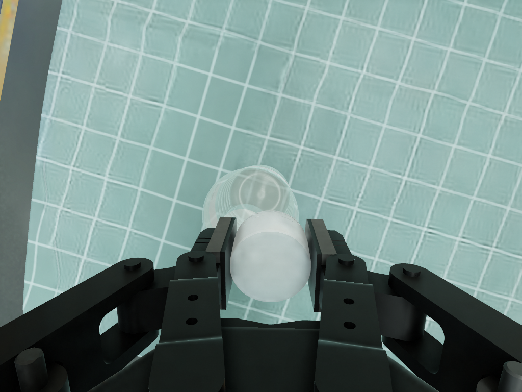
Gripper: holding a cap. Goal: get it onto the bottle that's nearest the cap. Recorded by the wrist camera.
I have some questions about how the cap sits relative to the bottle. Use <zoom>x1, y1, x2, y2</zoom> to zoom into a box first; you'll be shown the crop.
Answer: <zoom>170, 140, 340, 310</zoom>
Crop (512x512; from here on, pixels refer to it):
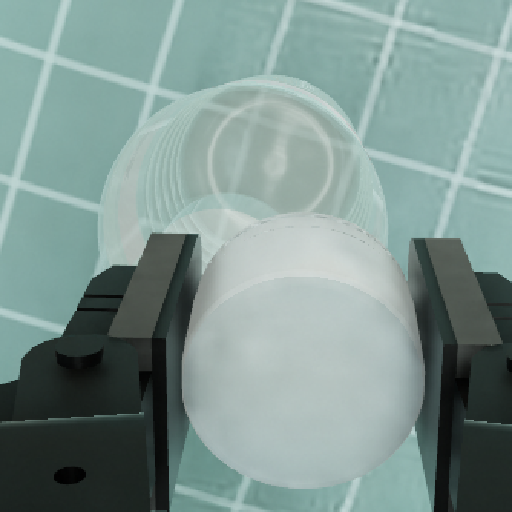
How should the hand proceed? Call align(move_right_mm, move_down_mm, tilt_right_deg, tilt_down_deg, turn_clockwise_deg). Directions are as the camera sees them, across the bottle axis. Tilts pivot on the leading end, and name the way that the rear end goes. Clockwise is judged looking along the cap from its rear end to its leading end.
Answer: align(-14.7, 2.1, 0, -13, 0)
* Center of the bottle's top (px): (218, 285)
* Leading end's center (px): (303, 313)
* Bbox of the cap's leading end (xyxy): [195, 211, 411, 408]
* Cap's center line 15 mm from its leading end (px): (302, 364)
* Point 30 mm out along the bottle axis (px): (199, 328)
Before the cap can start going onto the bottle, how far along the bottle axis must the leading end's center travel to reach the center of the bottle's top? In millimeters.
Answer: Hard to tell when looking along the axis: roughly 20 to 39 mm. A look from the side would help.
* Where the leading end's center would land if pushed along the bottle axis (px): (305, 273)
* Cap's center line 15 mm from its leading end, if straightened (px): (301, 339)
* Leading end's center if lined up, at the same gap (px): (200, 326)
